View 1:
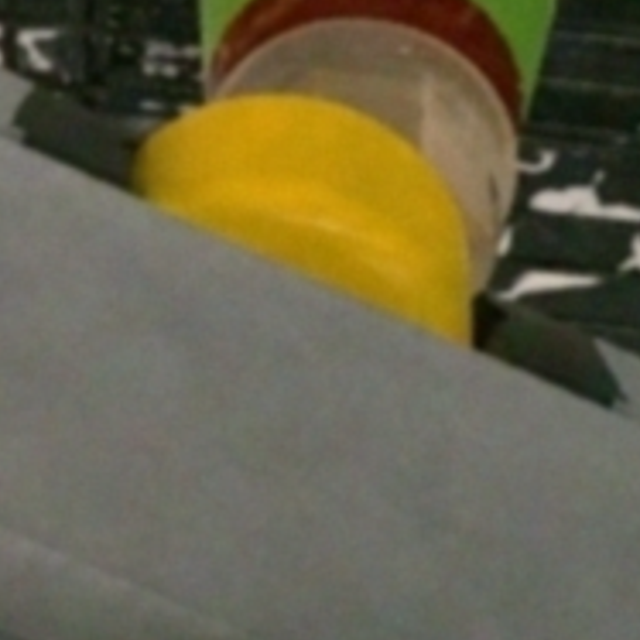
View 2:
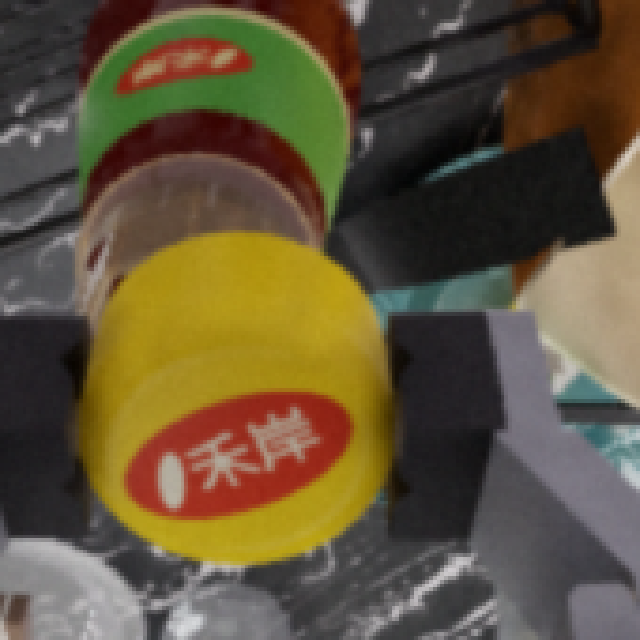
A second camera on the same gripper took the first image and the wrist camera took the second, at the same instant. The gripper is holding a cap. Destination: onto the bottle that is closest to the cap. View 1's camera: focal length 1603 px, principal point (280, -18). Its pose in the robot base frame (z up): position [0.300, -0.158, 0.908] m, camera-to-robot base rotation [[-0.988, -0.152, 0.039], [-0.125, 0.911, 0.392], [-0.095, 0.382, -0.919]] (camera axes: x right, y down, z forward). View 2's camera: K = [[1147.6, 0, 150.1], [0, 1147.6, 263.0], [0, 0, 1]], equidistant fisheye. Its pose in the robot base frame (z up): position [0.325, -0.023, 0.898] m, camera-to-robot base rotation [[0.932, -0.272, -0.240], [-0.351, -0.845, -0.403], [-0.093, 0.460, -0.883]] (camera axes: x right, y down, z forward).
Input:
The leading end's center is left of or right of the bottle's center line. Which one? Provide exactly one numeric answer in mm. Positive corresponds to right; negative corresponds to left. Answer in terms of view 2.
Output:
+5.7
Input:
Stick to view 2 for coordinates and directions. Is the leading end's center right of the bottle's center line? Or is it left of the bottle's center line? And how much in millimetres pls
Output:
5.7 mm right
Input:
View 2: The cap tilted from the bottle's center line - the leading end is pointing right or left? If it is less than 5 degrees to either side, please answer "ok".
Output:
ok
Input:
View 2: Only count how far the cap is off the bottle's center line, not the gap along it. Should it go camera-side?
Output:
No.
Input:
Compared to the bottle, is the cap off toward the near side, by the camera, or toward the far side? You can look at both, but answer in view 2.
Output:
Toward the near side, 0.6 mm.
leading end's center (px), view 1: (282, 259)
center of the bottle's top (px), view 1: (346, 269)
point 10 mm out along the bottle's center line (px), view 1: (339, 337)
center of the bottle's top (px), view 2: (187, 347)
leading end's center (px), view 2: (239, 359)
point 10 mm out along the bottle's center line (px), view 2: (181, 398)
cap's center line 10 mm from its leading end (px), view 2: (237, 414)
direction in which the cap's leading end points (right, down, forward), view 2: [0.08, -0.47, 0.88]
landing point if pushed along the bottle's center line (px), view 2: (240, 346)
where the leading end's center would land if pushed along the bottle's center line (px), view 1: (285, 242)
